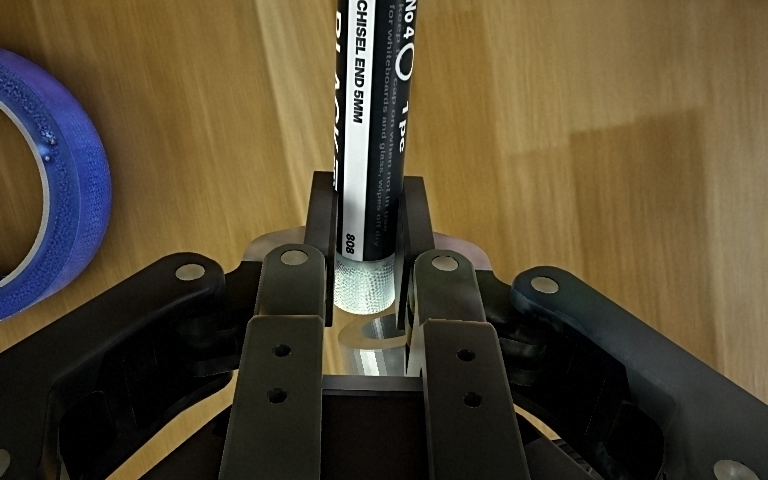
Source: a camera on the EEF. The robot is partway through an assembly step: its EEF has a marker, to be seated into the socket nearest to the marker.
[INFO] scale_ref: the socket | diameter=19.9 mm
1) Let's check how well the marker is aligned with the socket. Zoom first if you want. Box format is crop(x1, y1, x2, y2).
crop(150, 0, 580, 430)
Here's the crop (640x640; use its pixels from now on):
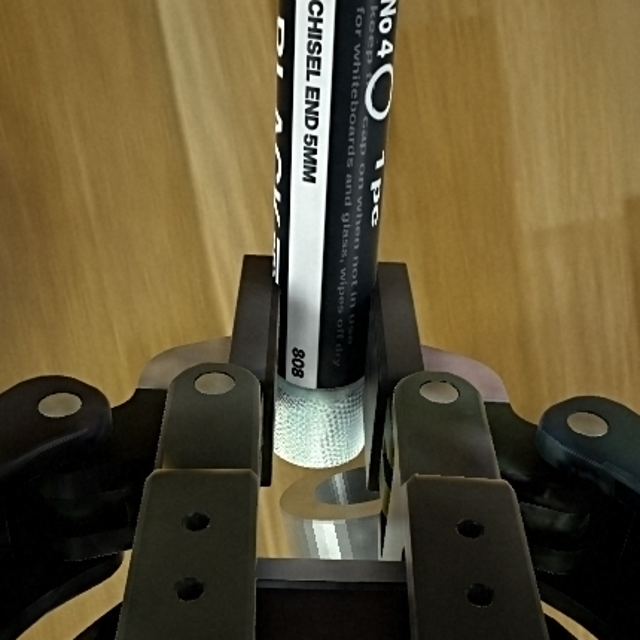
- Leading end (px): (316, 438)
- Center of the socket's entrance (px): (363, 483)
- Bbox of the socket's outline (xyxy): [313, 464, 414, 504]
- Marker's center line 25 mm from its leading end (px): (322, 322)
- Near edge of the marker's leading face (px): (317, 469)
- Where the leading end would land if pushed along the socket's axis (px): (328, 495)
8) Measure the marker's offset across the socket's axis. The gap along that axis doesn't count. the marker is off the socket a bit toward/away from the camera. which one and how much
toward, 2.4 mm
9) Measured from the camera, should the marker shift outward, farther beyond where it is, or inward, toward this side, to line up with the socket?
Outward
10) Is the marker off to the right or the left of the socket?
It's off to the left.
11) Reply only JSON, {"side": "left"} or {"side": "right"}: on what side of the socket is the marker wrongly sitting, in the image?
{"side": "left"}
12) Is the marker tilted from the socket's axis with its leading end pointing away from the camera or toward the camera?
Away
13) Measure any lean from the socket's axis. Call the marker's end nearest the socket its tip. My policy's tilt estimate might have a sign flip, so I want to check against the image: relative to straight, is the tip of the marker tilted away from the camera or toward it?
The tip is tilted away from the camera.
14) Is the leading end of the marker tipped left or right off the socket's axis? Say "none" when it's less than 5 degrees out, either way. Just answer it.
Left
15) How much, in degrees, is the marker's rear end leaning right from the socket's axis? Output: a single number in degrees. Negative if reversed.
13
